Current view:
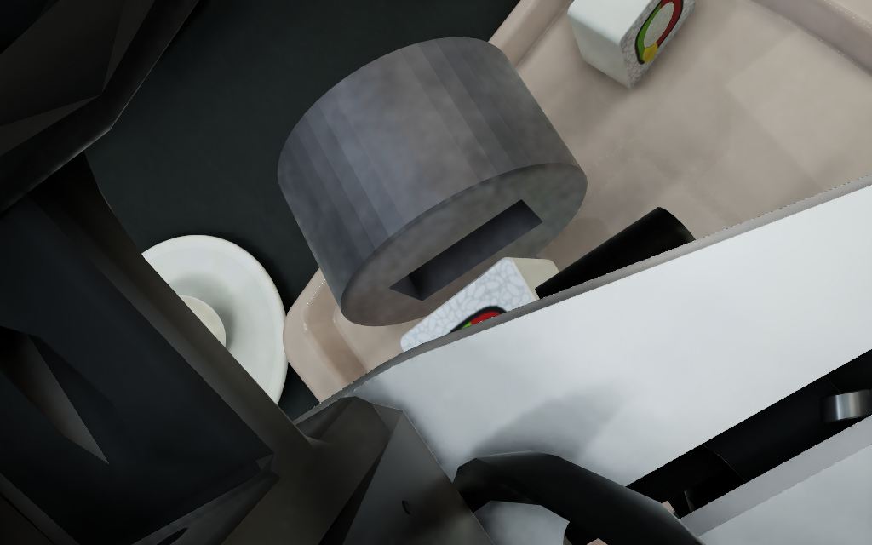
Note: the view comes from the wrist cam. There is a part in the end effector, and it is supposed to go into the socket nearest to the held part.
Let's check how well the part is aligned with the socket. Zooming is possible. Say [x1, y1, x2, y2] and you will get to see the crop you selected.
[320, 160, 610, 450]
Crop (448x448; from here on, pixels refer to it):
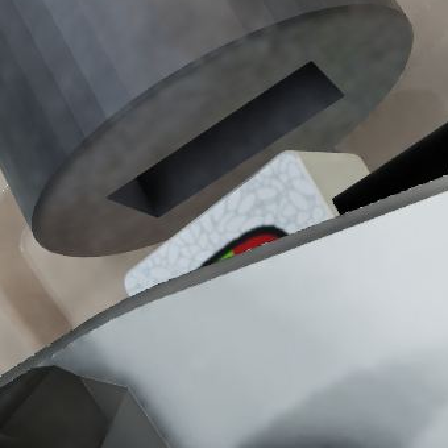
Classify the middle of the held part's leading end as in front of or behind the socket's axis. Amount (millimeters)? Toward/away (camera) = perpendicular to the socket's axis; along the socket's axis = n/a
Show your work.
Leading end at (236, 212), socket at (228, 145)
Gap along the axis ≈ 10.4 mm
Pushed straight in, it lands at (205, 158)
Its miss has a component of 0.3 px away from the viewer
Scale that way ≈ 2.09 px/mm
Offset = 0.3 / 2.09 = 0.1 mm
Answer: behind, 0.1 mm
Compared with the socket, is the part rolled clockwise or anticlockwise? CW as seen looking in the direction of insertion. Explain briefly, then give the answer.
Across its leading end, its midline runs from (157, 273) to (322, 145)
Matched to the socket, that would run from (141, 272) to (334, 149)
So it's rolled about 16° anticlockwise
Answer: anticlockwise
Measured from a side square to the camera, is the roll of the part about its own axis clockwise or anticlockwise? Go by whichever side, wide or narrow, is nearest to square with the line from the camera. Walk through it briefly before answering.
Across its leading end, its midline runs from (157, 273) to (322, 145)
Square to the camera, that would run from (134, 269) to (337, 155)
So it's rolled about 28° anticlockwise
Answer: anticlockwise
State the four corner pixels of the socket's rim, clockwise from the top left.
(104, 197), (311, 60), (345, 95), (157, 218)
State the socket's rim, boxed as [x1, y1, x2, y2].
[104, 60, 345, 218]
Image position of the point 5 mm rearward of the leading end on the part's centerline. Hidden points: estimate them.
(251, 239)
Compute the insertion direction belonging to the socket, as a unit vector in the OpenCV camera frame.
[-0.46, -0.82, 0.34]
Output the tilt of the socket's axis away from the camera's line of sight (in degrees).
70°
